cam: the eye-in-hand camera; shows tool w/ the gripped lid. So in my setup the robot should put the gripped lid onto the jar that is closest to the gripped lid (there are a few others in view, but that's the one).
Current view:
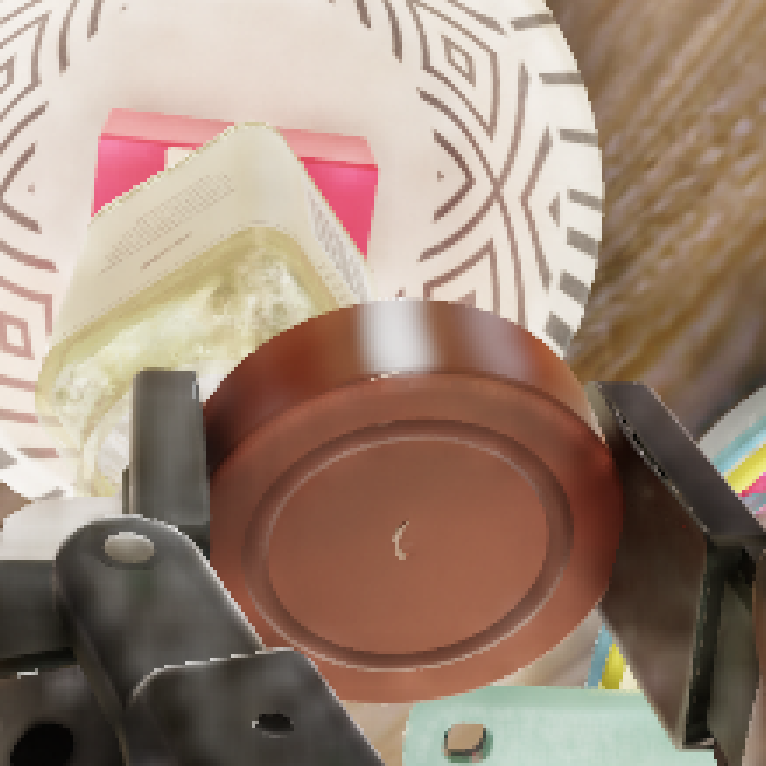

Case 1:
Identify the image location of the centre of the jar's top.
(228, 504)
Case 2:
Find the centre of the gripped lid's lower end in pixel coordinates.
(388, 471)
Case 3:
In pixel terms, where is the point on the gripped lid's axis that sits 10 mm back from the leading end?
(403, 535)
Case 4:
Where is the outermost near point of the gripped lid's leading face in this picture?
(379, 298)
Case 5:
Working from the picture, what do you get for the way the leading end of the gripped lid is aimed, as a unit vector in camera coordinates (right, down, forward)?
[-0.01, -0.50, 0.87]
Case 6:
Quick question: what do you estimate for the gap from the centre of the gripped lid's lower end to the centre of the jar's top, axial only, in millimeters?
20 mm
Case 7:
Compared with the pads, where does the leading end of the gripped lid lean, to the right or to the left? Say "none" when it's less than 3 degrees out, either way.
none
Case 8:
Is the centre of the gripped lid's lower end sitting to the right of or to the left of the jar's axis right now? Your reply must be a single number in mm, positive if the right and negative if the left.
19
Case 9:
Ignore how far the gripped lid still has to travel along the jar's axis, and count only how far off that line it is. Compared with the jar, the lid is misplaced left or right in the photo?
Right
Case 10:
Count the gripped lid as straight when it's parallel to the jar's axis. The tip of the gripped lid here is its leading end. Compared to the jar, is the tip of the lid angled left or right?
Left.
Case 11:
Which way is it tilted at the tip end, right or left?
left
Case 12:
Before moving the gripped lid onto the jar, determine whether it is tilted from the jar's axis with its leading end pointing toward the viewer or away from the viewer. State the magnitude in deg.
Toward, 15.3 degrees
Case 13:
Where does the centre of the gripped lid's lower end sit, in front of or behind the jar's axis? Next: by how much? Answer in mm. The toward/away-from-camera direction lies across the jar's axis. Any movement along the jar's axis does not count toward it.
In front, 12 mm
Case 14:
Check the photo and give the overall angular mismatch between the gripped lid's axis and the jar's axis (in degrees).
15.4 degrees
